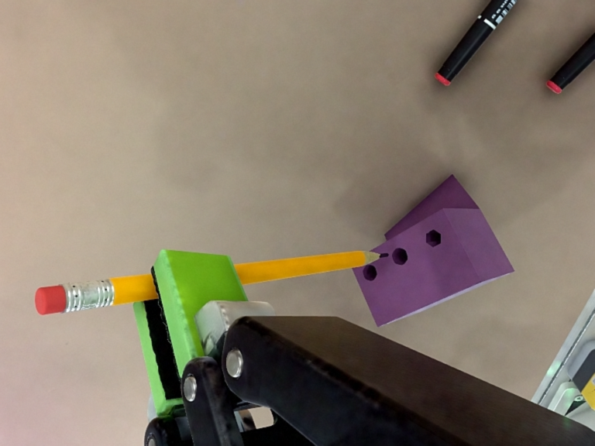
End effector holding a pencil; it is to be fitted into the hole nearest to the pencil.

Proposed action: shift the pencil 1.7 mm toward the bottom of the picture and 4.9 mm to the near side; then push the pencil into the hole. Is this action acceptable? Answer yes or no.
Yes. It's already straight, so go ahead.
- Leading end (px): (388, 254)
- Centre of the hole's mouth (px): (399, 256)
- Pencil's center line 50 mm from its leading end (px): (328, 262)
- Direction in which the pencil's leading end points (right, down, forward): [0.67, -0.02, 0.74]
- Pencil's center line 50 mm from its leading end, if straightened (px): (327, 262)
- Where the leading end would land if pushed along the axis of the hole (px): (390, 254)
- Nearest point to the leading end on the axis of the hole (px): (397, 256)
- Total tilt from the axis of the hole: 0°
